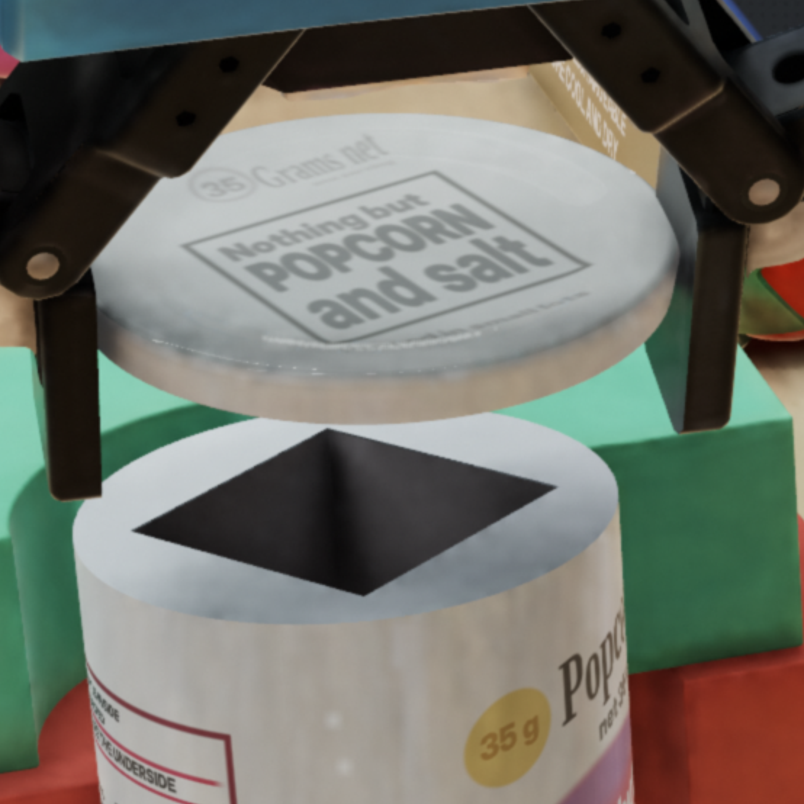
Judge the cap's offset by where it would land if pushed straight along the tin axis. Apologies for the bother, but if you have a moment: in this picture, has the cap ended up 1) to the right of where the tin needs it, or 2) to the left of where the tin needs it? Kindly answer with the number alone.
1
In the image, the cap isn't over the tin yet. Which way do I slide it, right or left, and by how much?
Left, 6.3 mm
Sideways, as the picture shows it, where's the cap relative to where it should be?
Too far right
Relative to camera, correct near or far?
Far
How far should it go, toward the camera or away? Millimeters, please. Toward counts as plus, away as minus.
-11.3 mm
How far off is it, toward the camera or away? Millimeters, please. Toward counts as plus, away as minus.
+11.3 mm
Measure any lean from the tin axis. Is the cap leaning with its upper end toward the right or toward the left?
Its upper end is leaning toward the right.
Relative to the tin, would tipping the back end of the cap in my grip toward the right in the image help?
No
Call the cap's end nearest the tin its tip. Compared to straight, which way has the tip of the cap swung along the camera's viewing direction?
Away from the camera
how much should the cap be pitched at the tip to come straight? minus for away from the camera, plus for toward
+5°
